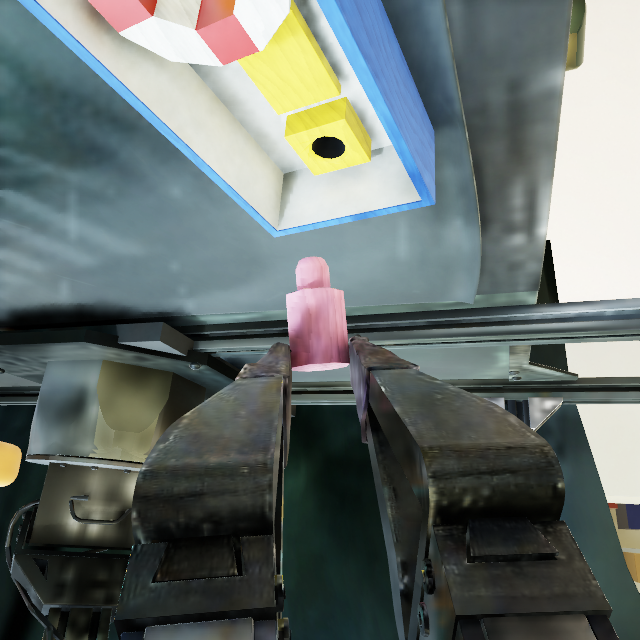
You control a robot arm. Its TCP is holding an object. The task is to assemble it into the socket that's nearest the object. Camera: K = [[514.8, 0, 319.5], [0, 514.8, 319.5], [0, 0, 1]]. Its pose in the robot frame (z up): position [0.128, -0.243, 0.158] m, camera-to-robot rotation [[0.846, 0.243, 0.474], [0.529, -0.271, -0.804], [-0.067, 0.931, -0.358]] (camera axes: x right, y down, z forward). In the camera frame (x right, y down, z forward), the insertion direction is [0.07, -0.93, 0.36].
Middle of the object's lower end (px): x=311, y=260
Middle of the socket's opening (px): x=328, y=150
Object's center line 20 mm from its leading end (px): x=316, y=324
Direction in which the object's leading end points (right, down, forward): [-0.08, -0.98, 0.21]
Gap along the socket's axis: 42 mm
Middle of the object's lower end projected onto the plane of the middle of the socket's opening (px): x=320, y=150
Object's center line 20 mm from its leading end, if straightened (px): x=306, y=321
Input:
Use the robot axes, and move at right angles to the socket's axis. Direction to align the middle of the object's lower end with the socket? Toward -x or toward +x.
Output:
+x
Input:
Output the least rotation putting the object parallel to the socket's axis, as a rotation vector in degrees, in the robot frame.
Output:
[-3, -12, 0]
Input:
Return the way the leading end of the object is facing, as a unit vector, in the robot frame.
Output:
[-0.21, 0.05, -0.98]
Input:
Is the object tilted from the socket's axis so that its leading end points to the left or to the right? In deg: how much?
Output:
Left, 9°
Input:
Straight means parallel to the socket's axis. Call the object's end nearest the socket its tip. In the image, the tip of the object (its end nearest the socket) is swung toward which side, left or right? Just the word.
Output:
left
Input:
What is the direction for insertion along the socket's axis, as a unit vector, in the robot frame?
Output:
[0.00, 0.00, -1.00]
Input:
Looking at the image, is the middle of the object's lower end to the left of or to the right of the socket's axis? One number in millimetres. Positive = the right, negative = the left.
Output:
-3
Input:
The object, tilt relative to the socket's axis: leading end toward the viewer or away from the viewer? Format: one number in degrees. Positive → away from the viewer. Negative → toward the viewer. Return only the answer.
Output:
-9
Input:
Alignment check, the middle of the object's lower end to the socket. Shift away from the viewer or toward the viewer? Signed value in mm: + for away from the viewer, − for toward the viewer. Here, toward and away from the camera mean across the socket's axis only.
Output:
0
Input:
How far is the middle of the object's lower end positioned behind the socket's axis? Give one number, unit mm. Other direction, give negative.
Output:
0
